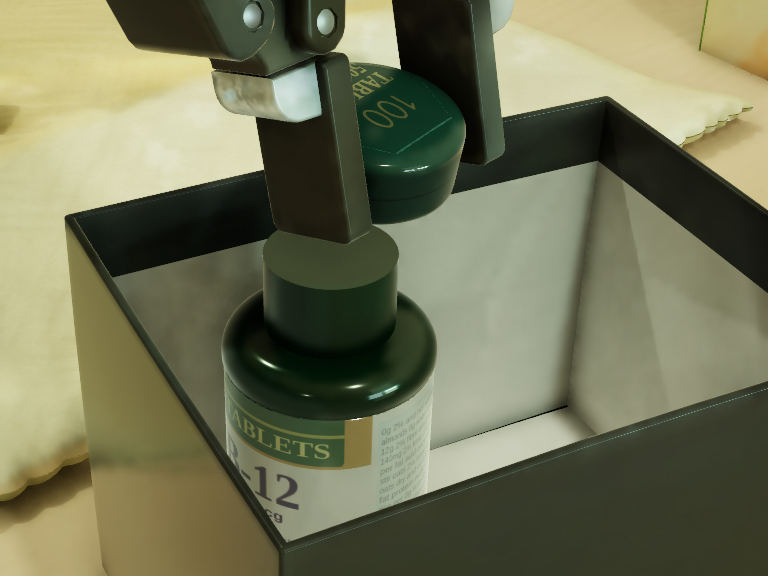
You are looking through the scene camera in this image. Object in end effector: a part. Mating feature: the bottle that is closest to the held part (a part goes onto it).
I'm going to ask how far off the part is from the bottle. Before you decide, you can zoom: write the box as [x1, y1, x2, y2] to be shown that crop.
[190, 50, 550, 410]
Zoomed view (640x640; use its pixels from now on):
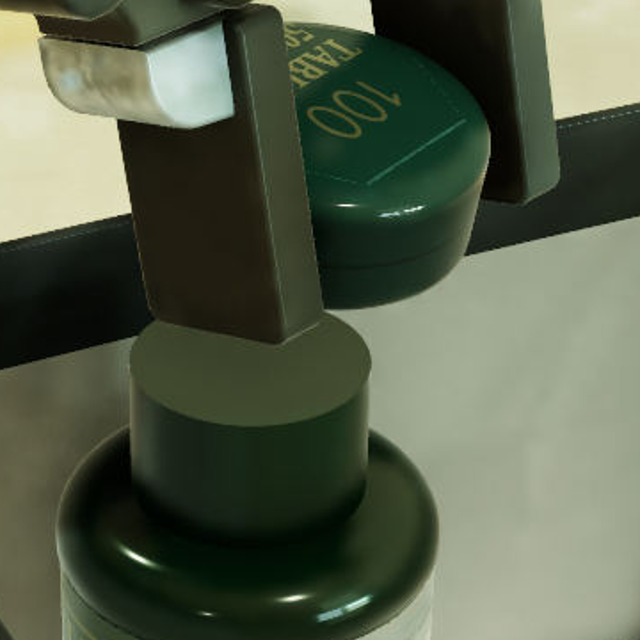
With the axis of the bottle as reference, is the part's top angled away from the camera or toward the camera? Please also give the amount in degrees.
Toward, 6.7°
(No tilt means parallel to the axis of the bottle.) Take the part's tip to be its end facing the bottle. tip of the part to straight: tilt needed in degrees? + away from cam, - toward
-6.7°
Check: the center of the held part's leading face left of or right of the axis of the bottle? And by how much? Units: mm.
Right, 6.9 mm
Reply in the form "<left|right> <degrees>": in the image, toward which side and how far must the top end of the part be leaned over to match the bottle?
left 6.6
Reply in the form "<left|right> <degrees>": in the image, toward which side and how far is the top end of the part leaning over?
right 6.6
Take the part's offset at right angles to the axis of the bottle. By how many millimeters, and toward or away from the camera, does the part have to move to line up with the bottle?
3.7 mm away from the camera.
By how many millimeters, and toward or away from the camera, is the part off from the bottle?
3.7 mm toward the camera.
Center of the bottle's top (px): (250, 358)
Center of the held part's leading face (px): (308, 212)
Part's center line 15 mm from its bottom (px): (326, 109)
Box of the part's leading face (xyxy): [147, 119, 468, 314]
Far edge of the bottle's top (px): (252, 295)
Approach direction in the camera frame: [-0.03, 0.83, 0.56]
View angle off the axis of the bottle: 57.6°
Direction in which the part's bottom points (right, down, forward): [-0.15, 0.75, 0.64]
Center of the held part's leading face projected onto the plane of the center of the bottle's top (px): (304, 375)
